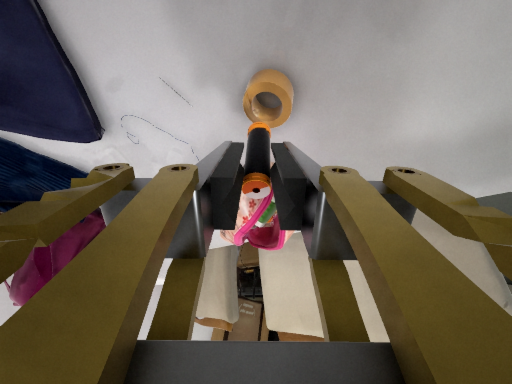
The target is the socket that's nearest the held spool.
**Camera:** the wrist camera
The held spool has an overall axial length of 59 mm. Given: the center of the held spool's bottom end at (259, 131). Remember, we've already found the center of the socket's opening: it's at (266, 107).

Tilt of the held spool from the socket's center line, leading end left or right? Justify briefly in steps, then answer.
Leading end at (259, 131)
50 mm back along its center line: (256, 179)
If it were straight, that would be at (246, 183)
The difference has a component of 9.0 px right
At about 1.6 px/mm, that's 9.0 / 1.6 = 5.6 mm
Its rear end leans asin(5.6 / 50) = 6° that way, so its leading end points left
Final answer: left

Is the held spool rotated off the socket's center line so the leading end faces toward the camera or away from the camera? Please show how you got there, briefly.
Leading end at (259, 131)
50 mm back along its center line: (256, 179)
If it were straight, that would be at (246, 183)
The difference has a component of 5.0 px toward the camera
At about 0.94 px/mm, that's 5.0 / 0.94 = 5.3 mm
Its rear end leans asin(5.3 / 50) = 6° that way, so its leading end points away from the camera
Final answer: away
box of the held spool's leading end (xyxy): [247, 121, 270, 140]
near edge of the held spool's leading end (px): (261, 121)
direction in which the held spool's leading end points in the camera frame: [0.04, -0.78, 0.63]
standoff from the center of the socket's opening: 36.1 mm
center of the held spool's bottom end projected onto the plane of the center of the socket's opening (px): (266, 104)
